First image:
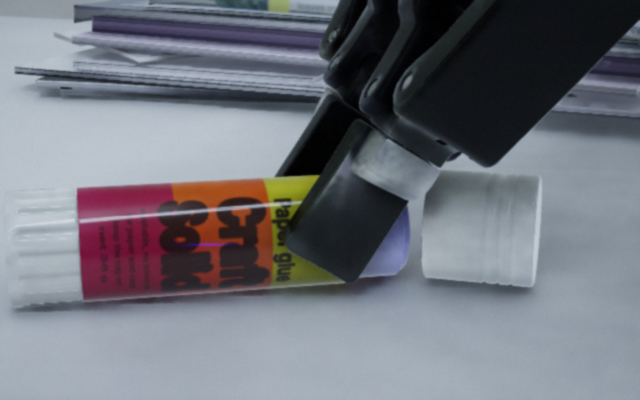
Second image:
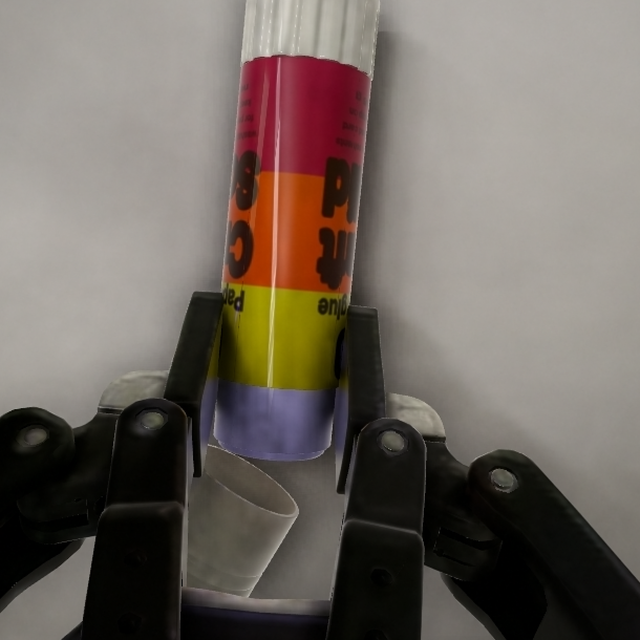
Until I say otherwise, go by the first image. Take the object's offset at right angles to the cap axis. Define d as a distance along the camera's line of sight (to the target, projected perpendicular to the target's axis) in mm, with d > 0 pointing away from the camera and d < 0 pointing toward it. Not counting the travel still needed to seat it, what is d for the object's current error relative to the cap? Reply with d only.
2.0

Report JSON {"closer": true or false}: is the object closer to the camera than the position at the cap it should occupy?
{"closer": false}

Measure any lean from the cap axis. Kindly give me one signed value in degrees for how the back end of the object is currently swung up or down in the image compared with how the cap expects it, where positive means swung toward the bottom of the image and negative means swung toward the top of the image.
+8°

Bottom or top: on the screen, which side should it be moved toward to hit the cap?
top

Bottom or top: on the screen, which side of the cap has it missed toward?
bottom

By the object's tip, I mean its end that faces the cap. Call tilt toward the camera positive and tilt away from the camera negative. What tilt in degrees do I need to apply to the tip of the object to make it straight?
+25°

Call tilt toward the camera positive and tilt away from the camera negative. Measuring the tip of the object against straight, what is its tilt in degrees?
-25°

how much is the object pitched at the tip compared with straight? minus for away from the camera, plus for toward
-25°
